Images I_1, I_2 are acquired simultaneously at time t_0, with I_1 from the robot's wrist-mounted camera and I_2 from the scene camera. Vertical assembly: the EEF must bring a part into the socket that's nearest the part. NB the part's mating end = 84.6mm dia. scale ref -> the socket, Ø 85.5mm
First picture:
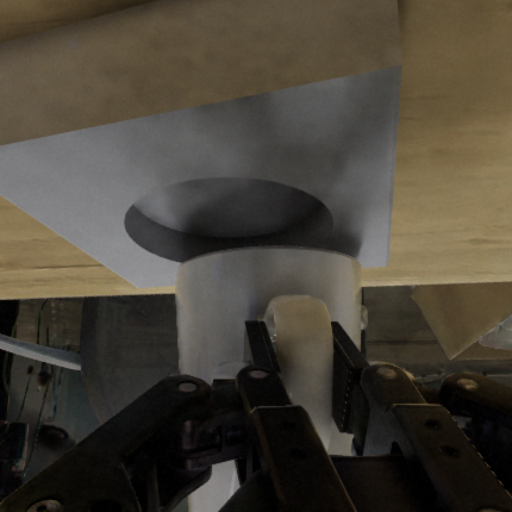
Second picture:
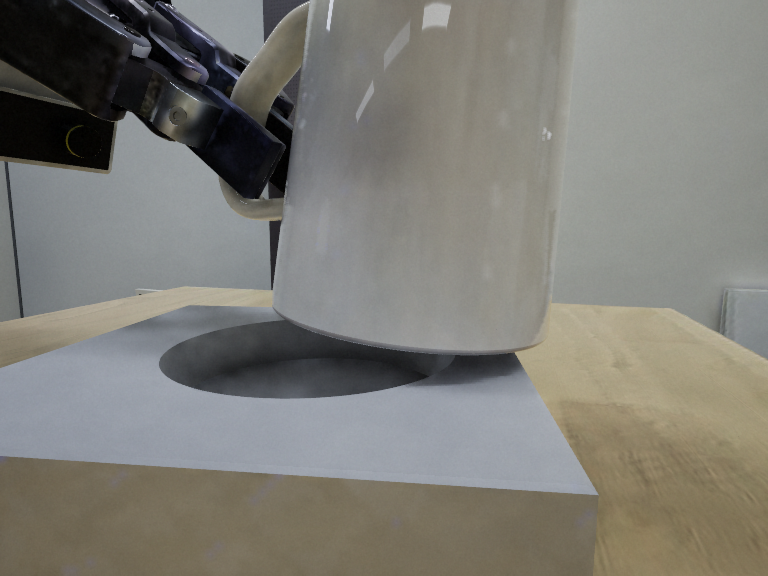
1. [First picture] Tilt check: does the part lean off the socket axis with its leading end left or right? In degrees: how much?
left, 0.6°
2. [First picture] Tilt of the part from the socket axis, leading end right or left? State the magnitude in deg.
left, 0.6°
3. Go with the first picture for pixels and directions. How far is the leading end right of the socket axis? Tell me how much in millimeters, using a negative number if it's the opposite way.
16.5
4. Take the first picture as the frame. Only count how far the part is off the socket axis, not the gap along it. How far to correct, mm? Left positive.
16.5 mm
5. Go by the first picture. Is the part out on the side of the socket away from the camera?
Yes
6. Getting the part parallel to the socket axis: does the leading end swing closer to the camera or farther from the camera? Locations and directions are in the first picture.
farther
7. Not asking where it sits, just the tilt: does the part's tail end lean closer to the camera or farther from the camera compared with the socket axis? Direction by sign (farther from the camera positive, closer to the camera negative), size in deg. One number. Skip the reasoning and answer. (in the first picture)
5.8
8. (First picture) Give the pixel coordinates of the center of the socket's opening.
(228, 231)
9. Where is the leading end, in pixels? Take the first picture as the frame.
(266, 272)
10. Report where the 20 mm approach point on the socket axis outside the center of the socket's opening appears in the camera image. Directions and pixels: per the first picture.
(227, 277)
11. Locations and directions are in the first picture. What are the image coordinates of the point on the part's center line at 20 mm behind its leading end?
(267, 315)
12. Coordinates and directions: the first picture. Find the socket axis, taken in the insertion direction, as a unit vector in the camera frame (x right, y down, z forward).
[0.01, -0.98, 0.21]
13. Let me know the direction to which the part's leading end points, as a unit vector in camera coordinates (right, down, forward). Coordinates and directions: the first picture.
[-0.01, -0.99, 0.11]
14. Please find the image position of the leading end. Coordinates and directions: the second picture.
(407, 314)
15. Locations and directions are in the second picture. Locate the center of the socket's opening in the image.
(313, 346)
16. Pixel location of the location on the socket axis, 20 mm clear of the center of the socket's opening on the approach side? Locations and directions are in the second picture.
(312, 281)
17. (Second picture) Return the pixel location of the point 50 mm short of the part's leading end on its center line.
(426, 151)
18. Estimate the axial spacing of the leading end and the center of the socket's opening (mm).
8.8 mm
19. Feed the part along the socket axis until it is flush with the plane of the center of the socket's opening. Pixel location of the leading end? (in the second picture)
(407, 341)
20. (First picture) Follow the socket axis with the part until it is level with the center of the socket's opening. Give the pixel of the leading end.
(266, 253)
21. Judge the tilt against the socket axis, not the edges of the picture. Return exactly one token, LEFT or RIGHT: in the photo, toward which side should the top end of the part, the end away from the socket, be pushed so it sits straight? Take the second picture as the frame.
LEFT
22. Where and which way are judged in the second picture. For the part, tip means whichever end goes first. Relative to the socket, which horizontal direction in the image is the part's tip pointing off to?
Left
